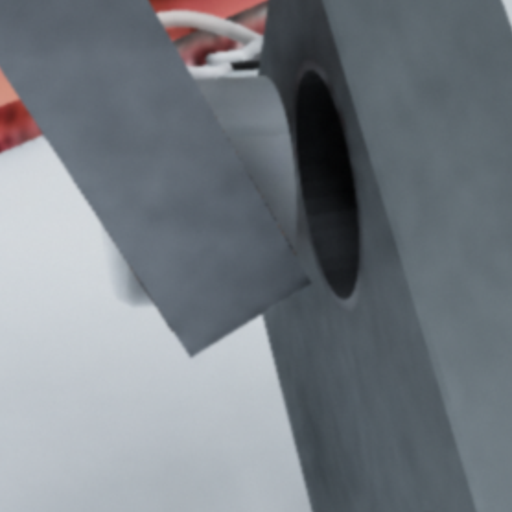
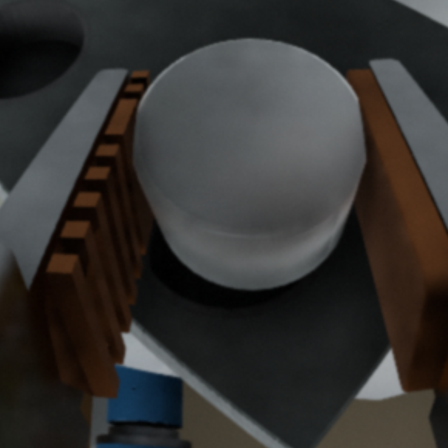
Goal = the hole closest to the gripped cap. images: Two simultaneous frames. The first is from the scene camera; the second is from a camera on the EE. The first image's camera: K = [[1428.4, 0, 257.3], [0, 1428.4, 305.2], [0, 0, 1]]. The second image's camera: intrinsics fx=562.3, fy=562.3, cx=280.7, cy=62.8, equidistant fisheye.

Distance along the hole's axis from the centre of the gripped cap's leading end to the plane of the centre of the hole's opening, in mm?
6 mm

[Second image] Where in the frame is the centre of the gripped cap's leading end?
[252, 197]

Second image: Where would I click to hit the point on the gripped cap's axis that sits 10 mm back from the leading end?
[250, 162]

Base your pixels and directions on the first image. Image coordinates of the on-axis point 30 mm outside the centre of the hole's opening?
[69, 227]

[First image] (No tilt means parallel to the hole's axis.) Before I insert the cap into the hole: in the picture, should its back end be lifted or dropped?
Dropped

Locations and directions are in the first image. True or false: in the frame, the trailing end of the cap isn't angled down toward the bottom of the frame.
True

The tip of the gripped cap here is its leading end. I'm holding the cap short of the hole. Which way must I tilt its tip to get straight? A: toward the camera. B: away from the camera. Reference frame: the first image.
A

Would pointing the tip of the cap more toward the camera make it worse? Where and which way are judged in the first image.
No

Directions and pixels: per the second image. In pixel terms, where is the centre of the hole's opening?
[230, 220]

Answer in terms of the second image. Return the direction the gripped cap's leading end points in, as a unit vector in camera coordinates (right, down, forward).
[-0.02, 0.61, 0.79]

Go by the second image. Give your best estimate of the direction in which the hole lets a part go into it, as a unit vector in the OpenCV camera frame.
[-0.03, 0.69, 0.72]

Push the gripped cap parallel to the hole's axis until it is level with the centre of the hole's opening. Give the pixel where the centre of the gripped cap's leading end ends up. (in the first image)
[318, 179]

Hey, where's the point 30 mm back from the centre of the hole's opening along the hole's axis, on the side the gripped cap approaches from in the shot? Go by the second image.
[218, 80]

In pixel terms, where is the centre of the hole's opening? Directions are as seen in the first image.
[325, 185]

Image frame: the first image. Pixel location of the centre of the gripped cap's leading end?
[268, 187]

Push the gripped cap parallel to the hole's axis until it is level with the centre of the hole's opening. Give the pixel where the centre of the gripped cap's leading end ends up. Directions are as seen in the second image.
[252, 218]

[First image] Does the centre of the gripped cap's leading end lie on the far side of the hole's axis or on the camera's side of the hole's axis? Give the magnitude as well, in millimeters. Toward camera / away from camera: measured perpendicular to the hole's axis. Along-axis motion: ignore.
3 mm to the far side

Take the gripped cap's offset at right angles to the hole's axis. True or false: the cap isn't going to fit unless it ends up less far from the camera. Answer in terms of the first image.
True

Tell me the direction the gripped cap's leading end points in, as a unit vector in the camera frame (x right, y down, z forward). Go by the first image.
[0.97, -0.08, 0.22]

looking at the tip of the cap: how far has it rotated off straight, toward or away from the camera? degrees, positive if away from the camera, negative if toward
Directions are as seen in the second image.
+5.9°

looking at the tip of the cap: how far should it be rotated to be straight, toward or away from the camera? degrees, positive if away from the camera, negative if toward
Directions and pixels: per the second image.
-5.9°
